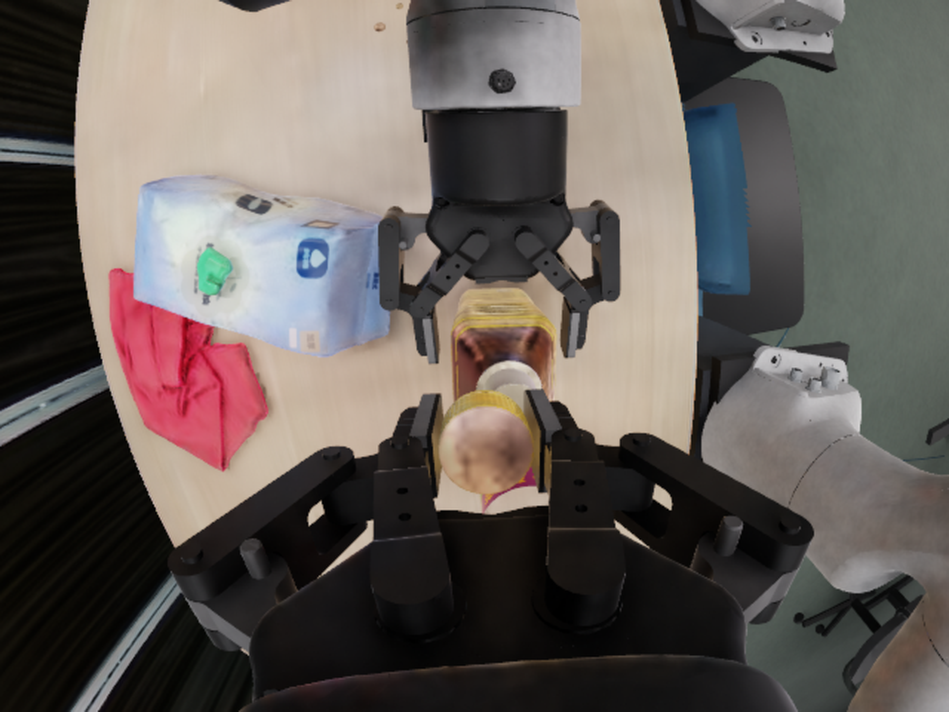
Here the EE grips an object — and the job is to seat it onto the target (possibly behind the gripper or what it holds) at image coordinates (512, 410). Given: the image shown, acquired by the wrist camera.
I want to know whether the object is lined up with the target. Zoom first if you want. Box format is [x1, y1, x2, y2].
[380, 300, 580, 500]
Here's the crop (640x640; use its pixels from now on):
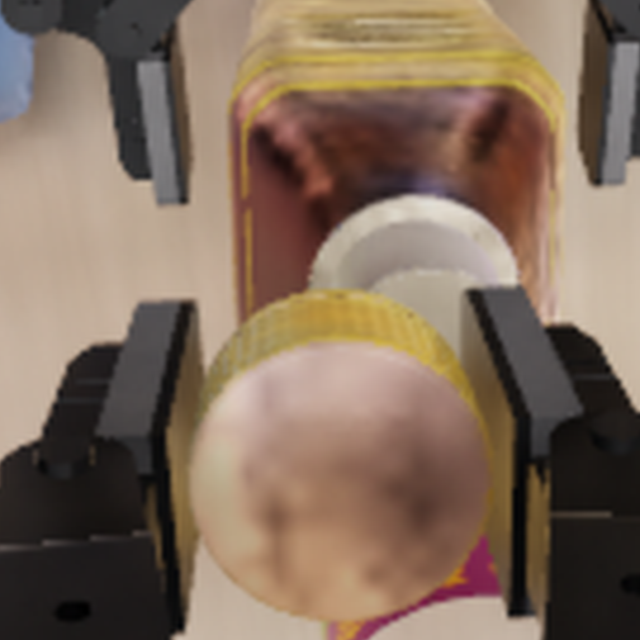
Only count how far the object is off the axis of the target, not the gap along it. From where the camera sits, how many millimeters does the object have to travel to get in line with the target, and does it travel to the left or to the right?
12 mm, to the right
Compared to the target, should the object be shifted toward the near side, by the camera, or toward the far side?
Toward the far side, 4 mm.
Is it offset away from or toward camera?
Toward
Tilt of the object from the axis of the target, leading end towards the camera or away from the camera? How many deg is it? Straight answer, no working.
Away, 9°
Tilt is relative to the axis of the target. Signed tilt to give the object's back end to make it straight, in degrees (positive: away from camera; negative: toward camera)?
+9°
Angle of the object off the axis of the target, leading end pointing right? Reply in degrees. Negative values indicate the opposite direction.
-2
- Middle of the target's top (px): (426, 355)
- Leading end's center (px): (335, 423)
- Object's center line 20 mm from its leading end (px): (340, 479)
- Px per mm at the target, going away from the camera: 6.8
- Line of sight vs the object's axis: 17°
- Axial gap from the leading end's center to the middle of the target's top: 25 mm
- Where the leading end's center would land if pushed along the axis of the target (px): (332, 340)
